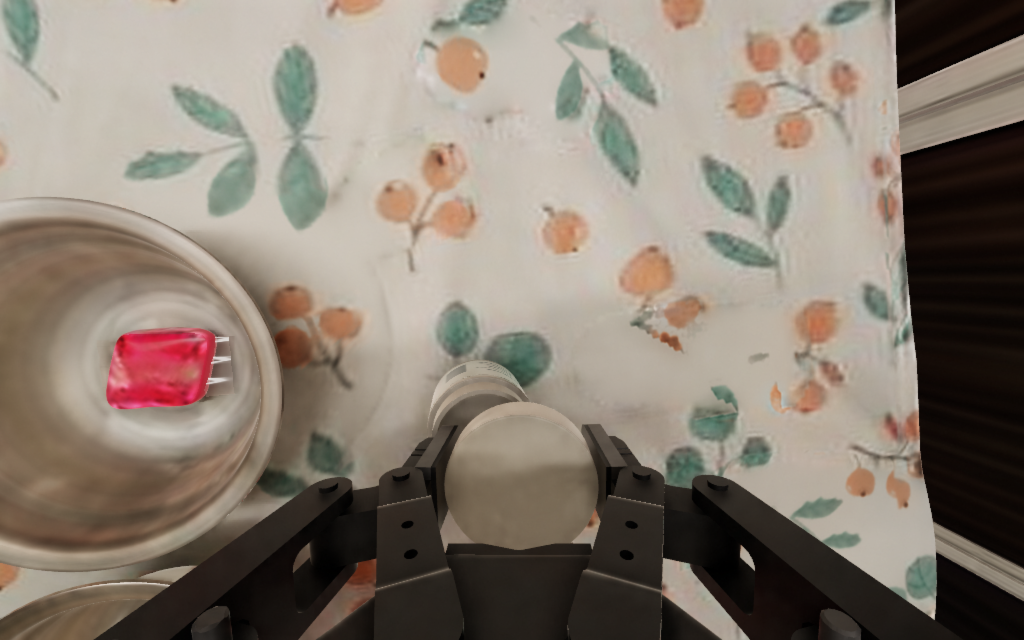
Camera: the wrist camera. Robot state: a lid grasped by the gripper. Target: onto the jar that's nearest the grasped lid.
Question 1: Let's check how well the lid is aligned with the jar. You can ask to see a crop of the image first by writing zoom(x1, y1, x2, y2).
zoom(360, 320, 650, 610)
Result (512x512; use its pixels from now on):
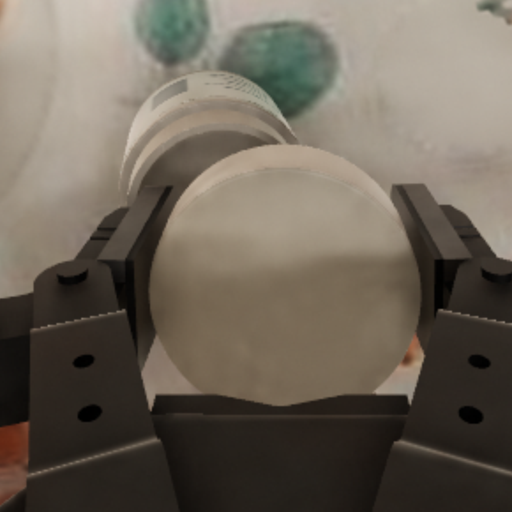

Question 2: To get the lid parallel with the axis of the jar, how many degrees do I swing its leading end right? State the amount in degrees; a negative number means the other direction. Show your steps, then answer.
Leading end at [284, 264]
10 mm back along its center line: [284, 291]
If it were straight, that would be at [293, 290]
The difference has a component of 9.4 px left
At about 5.3 px/mm, that's 9.4 / 5.3 = 1.8 mm
Its tail end leans asin(1.8 / 10) = 10° that way, so its leading end points right
Final answer: -10

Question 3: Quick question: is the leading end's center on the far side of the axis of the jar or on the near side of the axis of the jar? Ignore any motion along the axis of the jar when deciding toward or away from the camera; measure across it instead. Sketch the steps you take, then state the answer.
Leading end at [284, 264], jar at [219, 212]
Gap along the axis ≈ 19.4 mm
Pushed straight on, it lands at [270, 222]
Its miss has a component of 24.0 px to the far side
Scale that way ≈ 4.09 px/mm
Offset = 24.0 / 4.09 = 5.9 mm
Final answer: far side

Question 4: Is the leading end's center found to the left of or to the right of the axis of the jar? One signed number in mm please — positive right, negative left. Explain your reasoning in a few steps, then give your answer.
Leading end at [284, 264], jar at [219, 212]
Gap along the axis ≈ 19.4 mm
Pushed straight on, it lands at [270, 222]
Its miss has a component of 46.7 px right
Scale that way ≈ 4.34 px/mm
Offset = 46.7 / 4.34 = 10.8 mm
Final answer: 10.8
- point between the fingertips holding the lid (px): [284, 231]
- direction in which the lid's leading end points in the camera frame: [0.03, -0.12, 0.99]
